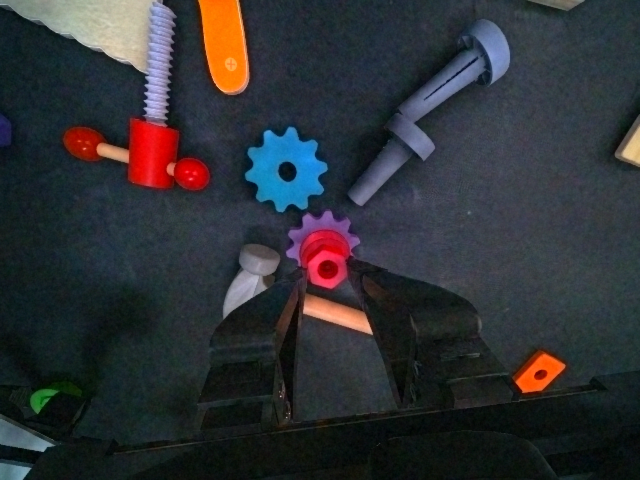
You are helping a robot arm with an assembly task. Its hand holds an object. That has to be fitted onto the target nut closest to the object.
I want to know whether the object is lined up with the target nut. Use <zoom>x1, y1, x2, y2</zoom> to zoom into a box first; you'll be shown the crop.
<zoom>280, 200, 380, 300</zoom>
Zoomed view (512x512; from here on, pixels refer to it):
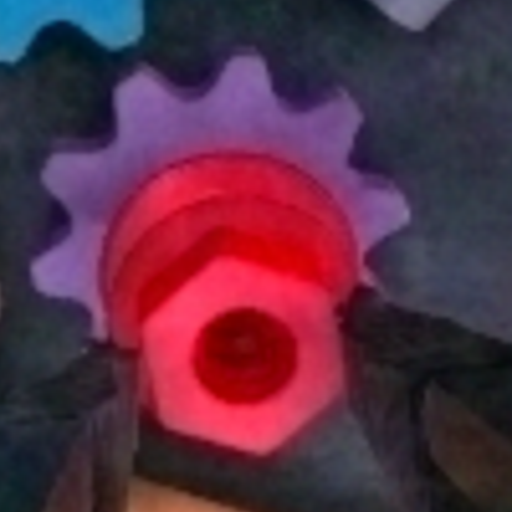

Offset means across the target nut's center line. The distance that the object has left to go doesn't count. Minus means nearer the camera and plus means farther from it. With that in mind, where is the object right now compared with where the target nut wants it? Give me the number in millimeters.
+5.2 mm

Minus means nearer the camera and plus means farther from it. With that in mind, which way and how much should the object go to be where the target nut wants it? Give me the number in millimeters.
-5.2 mm
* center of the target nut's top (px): (230, 281)
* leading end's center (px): (237, 318)
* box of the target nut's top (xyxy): [99, 153, 363, 401]
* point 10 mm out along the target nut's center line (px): (235, 309)
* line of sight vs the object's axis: 22.3 degrees
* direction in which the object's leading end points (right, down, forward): [-0.04, -0.29, 0.96]
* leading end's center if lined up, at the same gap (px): (230, 281)
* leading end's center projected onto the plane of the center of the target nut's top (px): (237, 317)
